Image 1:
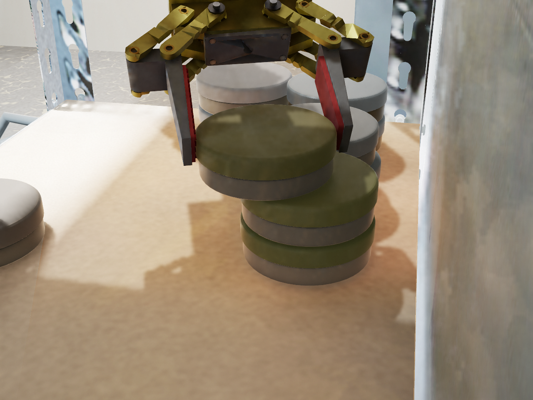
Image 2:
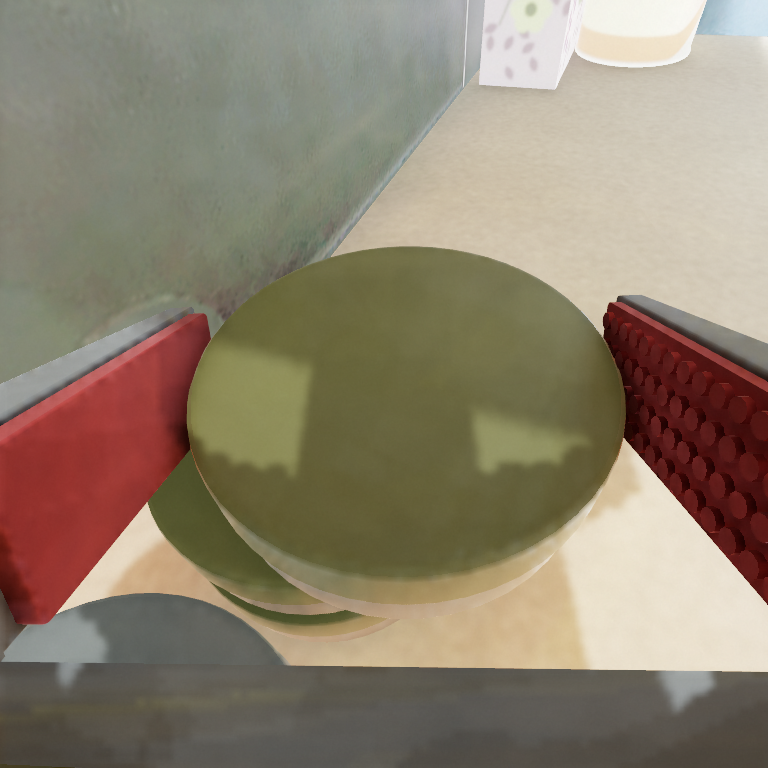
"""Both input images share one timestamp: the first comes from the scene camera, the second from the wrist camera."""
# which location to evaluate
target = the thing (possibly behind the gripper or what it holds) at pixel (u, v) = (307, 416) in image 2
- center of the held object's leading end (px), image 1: (266, 169)
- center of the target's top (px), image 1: (308, 174)
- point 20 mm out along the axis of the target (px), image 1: (309, 141)
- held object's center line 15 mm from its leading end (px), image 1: (265, 145)
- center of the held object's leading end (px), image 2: (403, 438)
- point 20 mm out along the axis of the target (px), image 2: (289, 358)
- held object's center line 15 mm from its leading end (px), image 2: (402, 395)
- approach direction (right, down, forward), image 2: [0.07, 0.65, 0.76]
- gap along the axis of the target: 1.3 mm
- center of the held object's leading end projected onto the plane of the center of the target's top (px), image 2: (403, 442)
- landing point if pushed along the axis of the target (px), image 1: (266, 171)
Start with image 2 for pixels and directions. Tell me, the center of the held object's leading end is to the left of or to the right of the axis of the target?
right
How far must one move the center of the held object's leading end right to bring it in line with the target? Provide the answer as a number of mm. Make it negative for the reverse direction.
-20.7
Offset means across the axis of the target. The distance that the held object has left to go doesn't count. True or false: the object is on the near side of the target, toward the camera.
True
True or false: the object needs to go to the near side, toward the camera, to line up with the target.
False
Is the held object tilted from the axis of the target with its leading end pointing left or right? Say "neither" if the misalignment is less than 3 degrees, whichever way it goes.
neither
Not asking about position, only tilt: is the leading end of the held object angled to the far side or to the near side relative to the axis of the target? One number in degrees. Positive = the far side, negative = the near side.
-0.8
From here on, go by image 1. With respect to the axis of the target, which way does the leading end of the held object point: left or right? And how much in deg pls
0.8 degrees right
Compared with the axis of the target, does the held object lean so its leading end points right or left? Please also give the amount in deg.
0.8 degrees right
